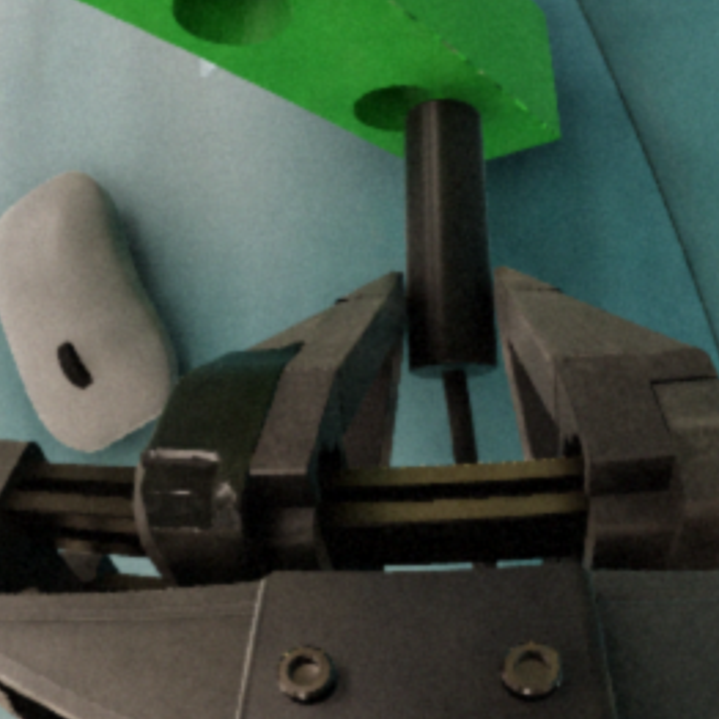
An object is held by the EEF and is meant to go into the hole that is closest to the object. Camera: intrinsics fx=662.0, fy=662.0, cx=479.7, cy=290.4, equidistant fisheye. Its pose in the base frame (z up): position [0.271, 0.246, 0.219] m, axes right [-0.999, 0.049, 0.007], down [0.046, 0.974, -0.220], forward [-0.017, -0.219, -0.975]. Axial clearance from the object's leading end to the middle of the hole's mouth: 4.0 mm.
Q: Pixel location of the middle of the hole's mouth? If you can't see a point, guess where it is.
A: (401, 109)
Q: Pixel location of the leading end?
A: (442, 118)
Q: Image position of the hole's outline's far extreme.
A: (403, 131)
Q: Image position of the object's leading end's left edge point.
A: (403, 120)
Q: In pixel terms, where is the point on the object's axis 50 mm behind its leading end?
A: (449, 286)
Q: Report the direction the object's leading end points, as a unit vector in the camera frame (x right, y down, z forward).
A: [-0.06, -0.95, 0.31]
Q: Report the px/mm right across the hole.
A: 3.5
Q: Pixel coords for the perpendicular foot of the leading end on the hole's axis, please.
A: (401, 122)
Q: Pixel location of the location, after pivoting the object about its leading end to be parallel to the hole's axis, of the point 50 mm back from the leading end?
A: (451, 290)
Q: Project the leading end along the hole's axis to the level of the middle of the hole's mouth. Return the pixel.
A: (442, 106)
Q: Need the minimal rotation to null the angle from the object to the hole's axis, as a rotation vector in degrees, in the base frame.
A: [-5, 0, 0]
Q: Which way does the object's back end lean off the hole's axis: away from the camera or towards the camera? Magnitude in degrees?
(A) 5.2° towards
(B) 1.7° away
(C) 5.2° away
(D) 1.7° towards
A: A
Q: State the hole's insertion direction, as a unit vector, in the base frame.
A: [0.01, -1.00, 0.00]
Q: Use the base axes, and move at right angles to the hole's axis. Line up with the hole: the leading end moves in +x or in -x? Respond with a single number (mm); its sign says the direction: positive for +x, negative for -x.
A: 12
